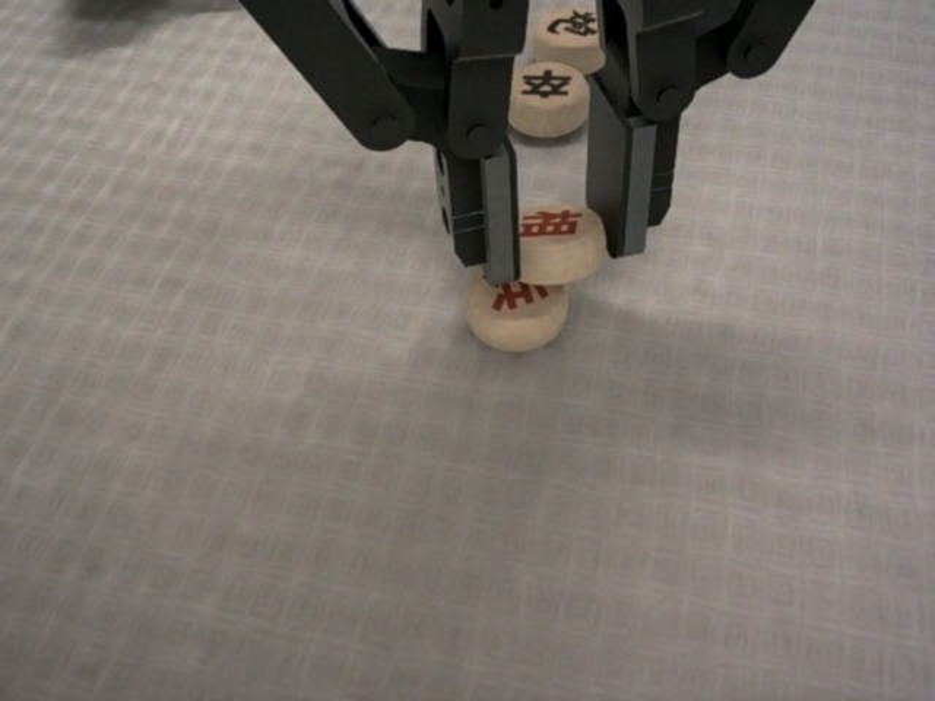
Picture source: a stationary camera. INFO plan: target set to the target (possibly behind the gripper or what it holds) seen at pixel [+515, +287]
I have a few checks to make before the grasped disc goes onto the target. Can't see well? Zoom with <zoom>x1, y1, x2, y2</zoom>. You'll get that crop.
<zoom>440, 90, 770, 420</zoom>
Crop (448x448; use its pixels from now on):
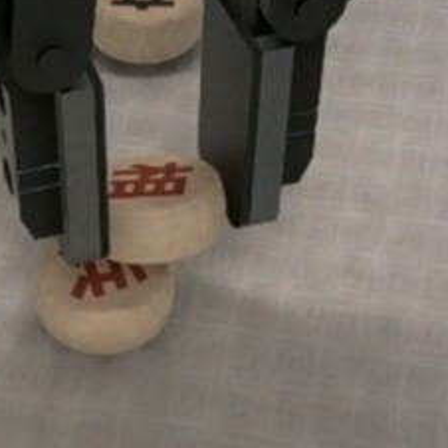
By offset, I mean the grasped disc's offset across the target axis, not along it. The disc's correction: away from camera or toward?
Toward the camera.
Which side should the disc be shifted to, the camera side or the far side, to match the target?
The camera side, 2 mm.
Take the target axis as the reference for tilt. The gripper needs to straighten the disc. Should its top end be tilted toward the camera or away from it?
toward
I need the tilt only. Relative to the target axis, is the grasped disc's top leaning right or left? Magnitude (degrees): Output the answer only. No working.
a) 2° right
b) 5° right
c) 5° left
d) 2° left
c
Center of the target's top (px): [103, 266]
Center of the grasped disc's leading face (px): [156, 236]
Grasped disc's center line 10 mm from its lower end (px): [150, 183]
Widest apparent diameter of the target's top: 133 px
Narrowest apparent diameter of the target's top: 93 px
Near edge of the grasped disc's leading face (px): [155, 267]
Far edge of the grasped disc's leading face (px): [156, 208]
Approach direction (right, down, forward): [0.06, 0.67, 0.74]
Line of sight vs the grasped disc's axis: 64°
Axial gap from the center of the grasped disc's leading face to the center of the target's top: 5 mm
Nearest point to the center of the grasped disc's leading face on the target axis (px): [102, 247]
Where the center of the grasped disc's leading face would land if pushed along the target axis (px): [156, 256]
